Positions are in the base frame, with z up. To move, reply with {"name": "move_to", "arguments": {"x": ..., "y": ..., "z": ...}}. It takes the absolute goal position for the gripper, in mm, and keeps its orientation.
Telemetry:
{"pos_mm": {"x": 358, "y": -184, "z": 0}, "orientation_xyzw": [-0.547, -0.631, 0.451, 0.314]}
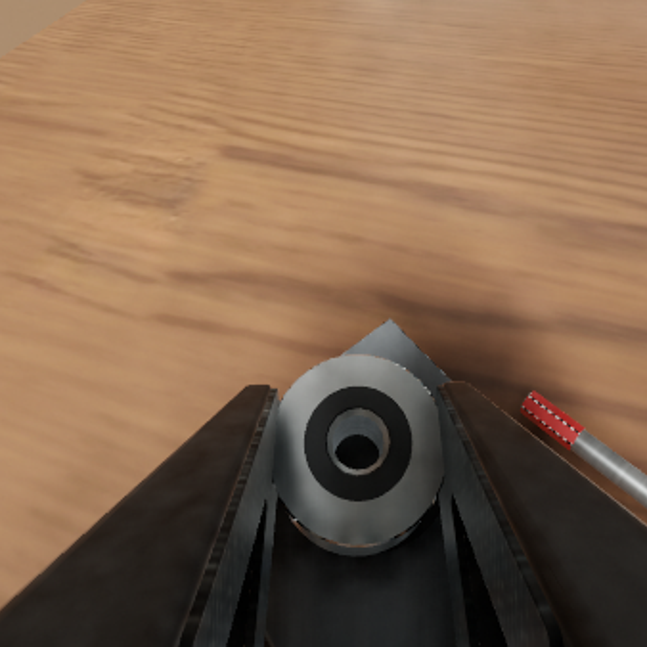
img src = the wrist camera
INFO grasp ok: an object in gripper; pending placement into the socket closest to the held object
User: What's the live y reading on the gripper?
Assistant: -184 mm
